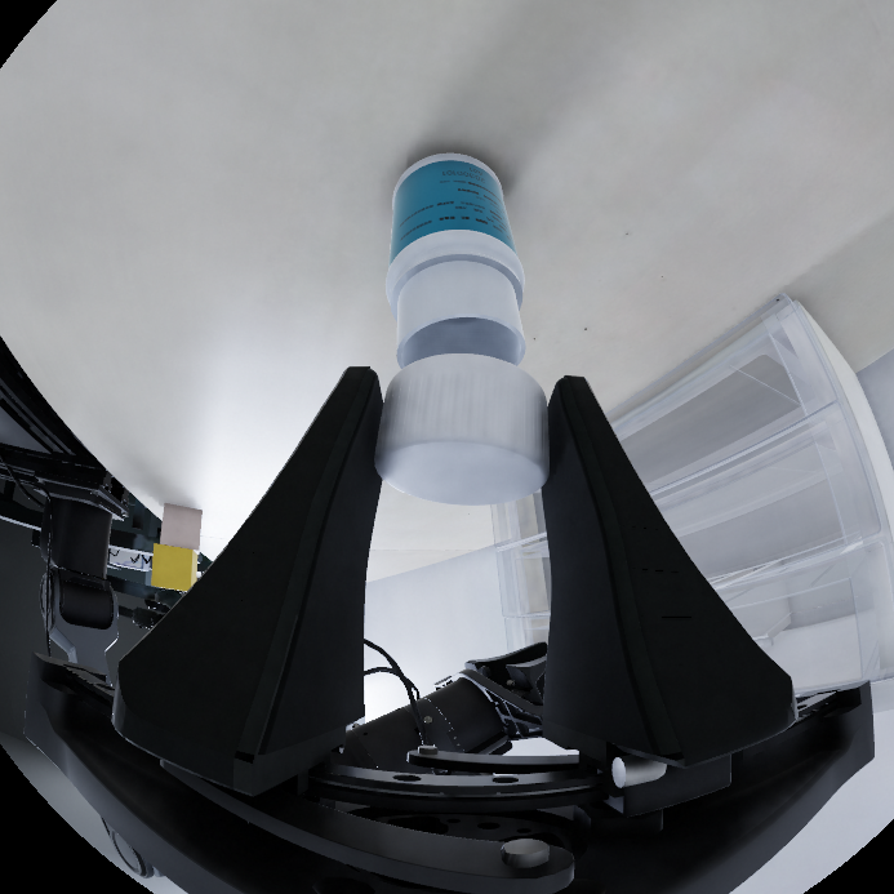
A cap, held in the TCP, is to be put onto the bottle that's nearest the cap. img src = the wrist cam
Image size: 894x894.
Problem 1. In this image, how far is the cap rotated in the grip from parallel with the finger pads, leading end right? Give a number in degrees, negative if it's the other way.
2

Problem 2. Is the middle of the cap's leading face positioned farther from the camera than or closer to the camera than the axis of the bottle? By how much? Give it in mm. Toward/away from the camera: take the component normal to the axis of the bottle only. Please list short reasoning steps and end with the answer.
Leading end at (466, 404), bottle at (461, 355)
Gap along the axis ≈ 12.8 mm
Pushed straight on, it lands at (461, 356)
Its miss has a component of 0.9 px farther from the camera
Scale that way ≈ 2.39 px/mm
Offset = 0.9 / 2.39 = 0.4 mm
=> farther, 0.4 mm

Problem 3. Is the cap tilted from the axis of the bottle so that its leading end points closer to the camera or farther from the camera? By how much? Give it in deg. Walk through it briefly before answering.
Leading end at (466, 404)
10 mm back along its center line: (463, 444)
If it were straight, that would be at (470, 445)
The difference has a component of 1.6 px closer to the camera
At about 1.79 px/mm, that's 1.6 / 1.79 = 0.9 mm
Its rear end leans asin(0.9 / 10) = 5° that way, so its leading end points farther from the camera
=> farther, 5°

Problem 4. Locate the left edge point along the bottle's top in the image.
(397, 362)

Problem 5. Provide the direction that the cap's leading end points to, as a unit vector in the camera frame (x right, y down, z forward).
[0.04, -0.84, 0.54]
